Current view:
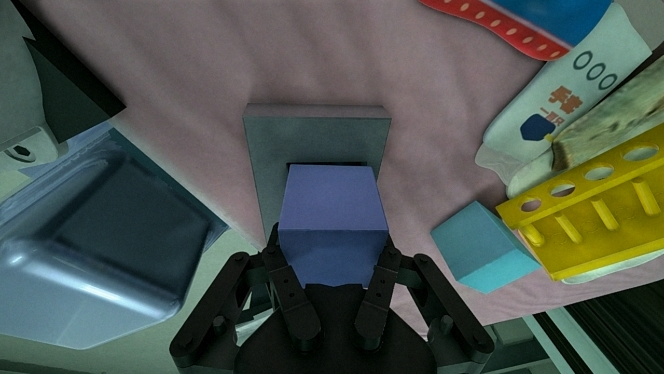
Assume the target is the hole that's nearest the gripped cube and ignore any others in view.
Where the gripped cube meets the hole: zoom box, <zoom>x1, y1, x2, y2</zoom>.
<zoom>260, 80, 430, 250</zoom>
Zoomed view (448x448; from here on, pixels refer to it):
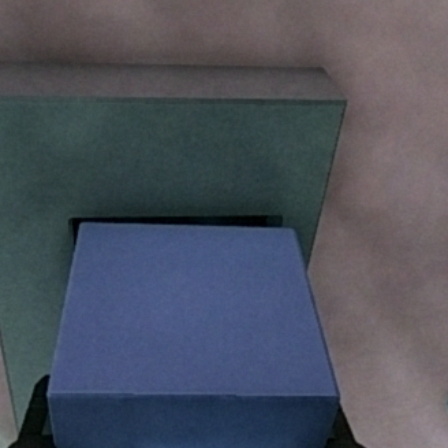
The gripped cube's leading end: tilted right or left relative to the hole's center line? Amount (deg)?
5° right
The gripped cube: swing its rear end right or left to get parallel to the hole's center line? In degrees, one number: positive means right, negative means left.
+5
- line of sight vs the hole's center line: 42°
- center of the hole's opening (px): (173, 303)
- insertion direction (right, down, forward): [-0.11, -0.64, 0.76]
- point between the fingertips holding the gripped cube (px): (184, 387)
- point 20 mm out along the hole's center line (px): (178, 344)
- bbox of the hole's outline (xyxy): [67, 215, 284, 377]
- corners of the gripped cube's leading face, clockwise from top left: (79, 220), (295, 226), (265, 378), (91, 376)
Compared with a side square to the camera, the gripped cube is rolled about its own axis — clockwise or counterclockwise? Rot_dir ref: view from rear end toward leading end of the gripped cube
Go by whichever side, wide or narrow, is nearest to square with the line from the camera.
clockwise
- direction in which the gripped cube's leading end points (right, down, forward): [-0.03, -0.64, 0.76]
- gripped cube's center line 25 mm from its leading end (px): (184, 362)
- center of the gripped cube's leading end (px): (183, 308)
